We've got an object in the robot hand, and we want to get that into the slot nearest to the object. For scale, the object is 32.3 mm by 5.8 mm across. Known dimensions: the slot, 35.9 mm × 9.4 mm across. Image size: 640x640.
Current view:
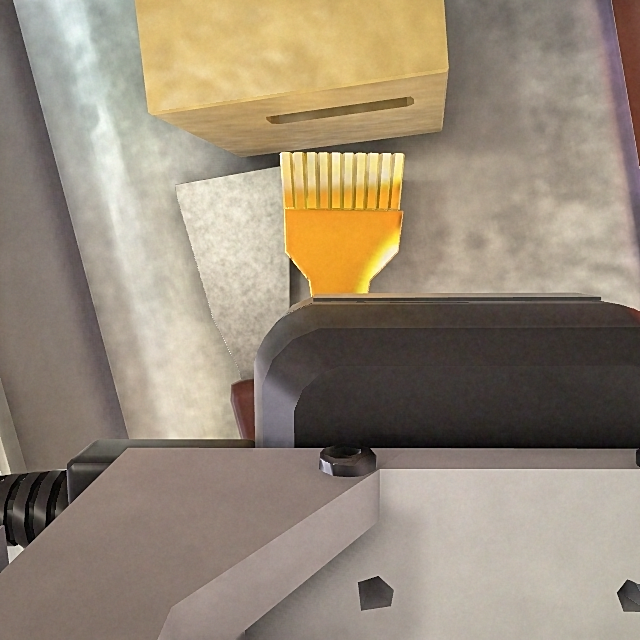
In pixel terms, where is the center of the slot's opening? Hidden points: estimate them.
(339, 111)

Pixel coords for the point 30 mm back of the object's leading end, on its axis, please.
(340, 270)

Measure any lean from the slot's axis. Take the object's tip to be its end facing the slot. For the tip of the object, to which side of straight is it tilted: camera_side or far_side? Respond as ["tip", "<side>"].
["tip", "far_side"]

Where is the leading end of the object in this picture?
(342, 154)

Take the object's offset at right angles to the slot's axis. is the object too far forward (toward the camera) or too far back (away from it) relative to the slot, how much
too far back, 9.3 mm

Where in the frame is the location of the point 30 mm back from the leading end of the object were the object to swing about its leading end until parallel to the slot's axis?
(352, 269)

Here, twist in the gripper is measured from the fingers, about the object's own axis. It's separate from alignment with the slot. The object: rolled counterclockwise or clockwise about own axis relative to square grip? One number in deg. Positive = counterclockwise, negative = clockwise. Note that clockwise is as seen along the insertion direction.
-1

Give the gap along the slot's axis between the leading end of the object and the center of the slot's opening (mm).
8.8 mm

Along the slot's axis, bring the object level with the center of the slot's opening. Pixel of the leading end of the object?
(339, 119)

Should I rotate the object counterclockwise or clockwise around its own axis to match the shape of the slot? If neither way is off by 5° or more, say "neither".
counterclockwise
